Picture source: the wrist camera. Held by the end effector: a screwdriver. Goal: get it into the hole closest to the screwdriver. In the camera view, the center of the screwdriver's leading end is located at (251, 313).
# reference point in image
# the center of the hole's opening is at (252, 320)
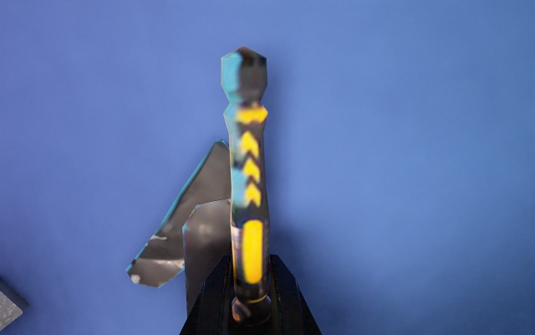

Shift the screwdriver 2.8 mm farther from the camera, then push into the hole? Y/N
No. That move goes the wrong way. Tilt the screwdriver's back end 2° closer to the camera, pivoting on its leading end. Shift the screwdriver 2.8 mm closer to the camera. Then push it straight in.

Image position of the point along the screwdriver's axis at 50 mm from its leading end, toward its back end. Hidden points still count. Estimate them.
(249, 227)

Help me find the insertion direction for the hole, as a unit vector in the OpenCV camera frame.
[0.02, 0.89, 0.45]

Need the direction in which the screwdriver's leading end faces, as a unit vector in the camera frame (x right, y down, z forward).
[0.00, 0.91, 0.42]

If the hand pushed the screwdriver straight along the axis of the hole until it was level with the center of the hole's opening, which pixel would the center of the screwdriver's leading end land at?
(251, 315)
